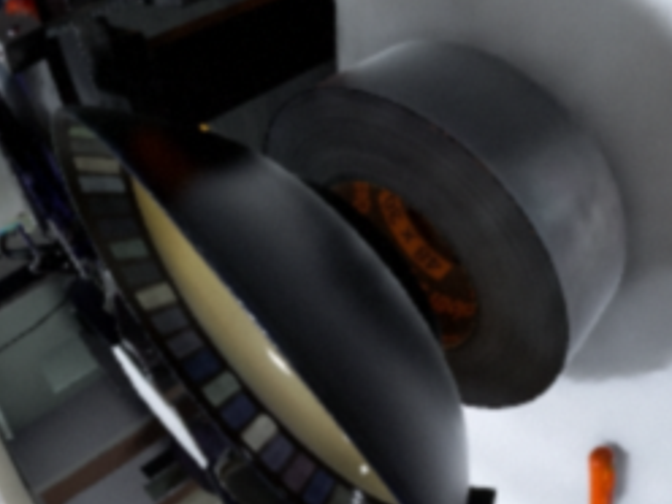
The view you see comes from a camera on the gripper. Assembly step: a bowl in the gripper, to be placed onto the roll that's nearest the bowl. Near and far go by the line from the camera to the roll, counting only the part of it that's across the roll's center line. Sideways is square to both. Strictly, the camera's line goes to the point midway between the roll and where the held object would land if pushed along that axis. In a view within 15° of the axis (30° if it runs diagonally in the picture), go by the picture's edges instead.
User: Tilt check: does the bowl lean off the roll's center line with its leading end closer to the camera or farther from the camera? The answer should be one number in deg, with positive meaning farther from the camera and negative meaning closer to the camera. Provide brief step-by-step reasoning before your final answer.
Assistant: If it were straight, the bowl would be seen about 65° from end-on
It's seen about 66° from end-on
Its tail end leans 66 - 65 = 1° farther from the camera, so its leading end points closer to the camera
Answer: -1
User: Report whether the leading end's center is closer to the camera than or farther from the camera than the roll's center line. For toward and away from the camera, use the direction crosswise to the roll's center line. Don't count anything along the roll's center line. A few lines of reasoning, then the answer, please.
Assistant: Leading end at (341, 284), roll at (391, 269)
Gap along the axis ≈ 15.7 mm
Pushed straight on, it lands at (370, 260)
Its miss has a component of 10.2 px farther from the camera
Scale that way ≈ 1.31 px/mm
Offset = 10.2 / 1.31 = 7.8 mm
Answer: farther
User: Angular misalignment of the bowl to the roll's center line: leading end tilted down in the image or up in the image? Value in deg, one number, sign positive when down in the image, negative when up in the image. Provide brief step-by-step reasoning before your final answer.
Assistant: Leading end at (341, 284)
50 mm back along its center line: (236, 365)
If it were straight, that would be at (237, 364)
The difference has a component of 0.1 px up in the image
At about 2.95 px/mm, that's 0.1 / 2.95 = 0.0 mm
Its tail end leans asin(0.0 / 50) = 0° that way
Answer: 0
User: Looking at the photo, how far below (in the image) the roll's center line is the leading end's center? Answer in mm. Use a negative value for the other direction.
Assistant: -7.8
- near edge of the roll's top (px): (498, 179)
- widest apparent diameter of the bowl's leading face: 256 px
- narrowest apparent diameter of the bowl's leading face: 109 px
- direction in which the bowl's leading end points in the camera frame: [0.71, -0.42, 0.56]
